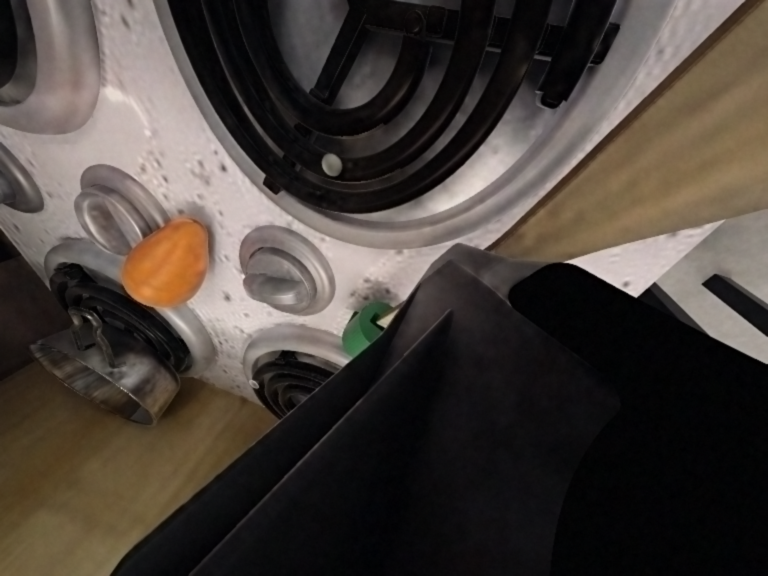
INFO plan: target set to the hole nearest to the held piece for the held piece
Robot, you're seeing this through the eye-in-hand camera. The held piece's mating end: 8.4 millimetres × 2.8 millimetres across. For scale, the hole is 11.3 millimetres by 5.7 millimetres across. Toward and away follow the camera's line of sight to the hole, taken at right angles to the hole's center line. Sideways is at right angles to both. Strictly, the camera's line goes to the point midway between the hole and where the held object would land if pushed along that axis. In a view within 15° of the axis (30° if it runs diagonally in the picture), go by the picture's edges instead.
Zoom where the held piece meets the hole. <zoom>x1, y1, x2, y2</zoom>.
<zoom>330, 280, 430, 380</zoom>
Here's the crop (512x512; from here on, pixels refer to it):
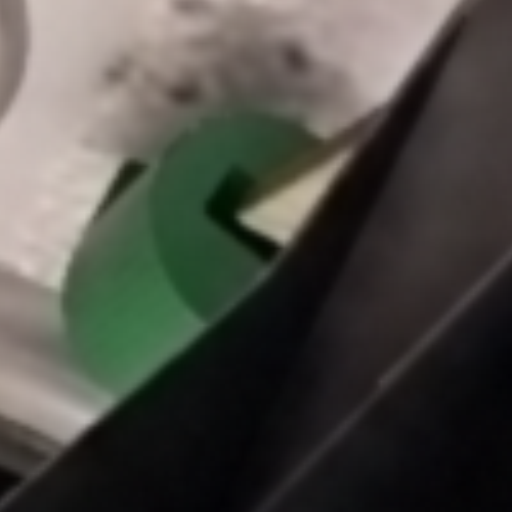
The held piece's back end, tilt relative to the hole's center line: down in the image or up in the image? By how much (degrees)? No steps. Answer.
down, 3°
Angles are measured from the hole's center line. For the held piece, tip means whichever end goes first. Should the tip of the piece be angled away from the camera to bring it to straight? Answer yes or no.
no
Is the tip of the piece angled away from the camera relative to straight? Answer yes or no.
yes
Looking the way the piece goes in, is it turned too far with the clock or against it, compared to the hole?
Against it
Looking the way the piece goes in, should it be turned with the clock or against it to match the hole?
With it
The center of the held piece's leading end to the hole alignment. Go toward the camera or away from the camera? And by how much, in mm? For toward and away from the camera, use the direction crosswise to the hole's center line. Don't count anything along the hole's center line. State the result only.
toward, 0.1 mm
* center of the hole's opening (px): (268, 227)
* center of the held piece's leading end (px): (279, 225)
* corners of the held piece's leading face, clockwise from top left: (246, 189), (323, 232), (311, 261), (234, 218)
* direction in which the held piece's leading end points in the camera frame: [-0.37, 0.32, 0.87]
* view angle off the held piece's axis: 25°
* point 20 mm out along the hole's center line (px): (384, 140)
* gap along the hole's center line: 1.4 mm
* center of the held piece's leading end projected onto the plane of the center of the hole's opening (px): (272, 230)
